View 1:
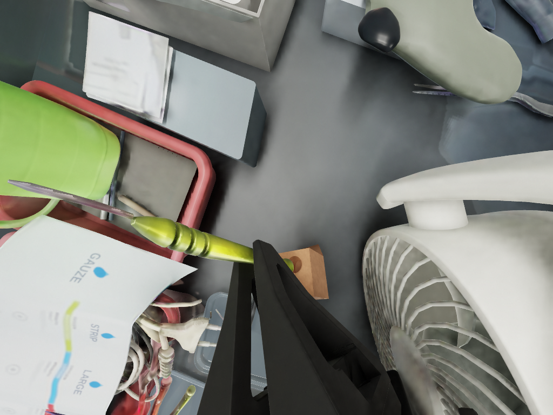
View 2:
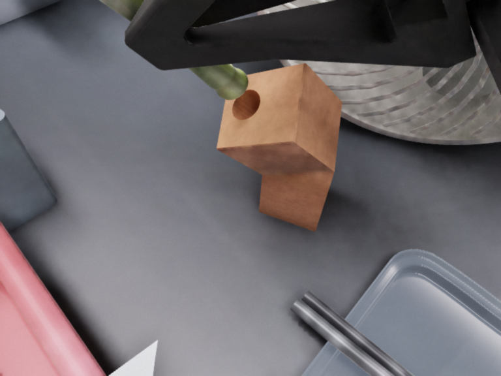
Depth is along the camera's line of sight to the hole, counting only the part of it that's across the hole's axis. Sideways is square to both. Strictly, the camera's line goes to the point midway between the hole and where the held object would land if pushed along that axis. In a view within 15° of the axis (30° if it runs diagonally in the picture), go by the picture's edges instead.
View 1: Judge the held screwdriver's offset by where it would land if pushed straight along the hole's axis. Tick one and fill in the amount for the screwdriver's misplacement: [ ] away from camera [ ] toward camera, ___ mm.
Toward camera, 2.1 mm
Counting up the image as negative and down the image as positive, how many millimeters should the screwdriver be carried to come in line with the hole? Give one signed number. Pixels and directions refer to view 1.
-3.7 mm
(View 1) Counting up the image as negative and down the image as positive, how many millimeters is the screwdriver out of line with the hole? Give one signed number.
+3.7 mm
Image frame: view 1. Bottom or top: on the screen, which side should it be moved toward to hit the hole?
top
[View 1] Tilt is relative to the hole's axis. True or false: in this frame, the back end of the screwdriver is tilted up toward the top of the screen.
False
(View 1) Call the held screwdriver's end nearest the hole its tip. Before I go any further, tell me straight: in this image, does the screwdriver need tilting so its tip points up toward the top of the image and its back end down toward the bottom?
No
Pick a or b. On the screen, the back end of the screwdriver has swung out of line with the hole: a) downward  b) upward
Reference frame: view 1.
a
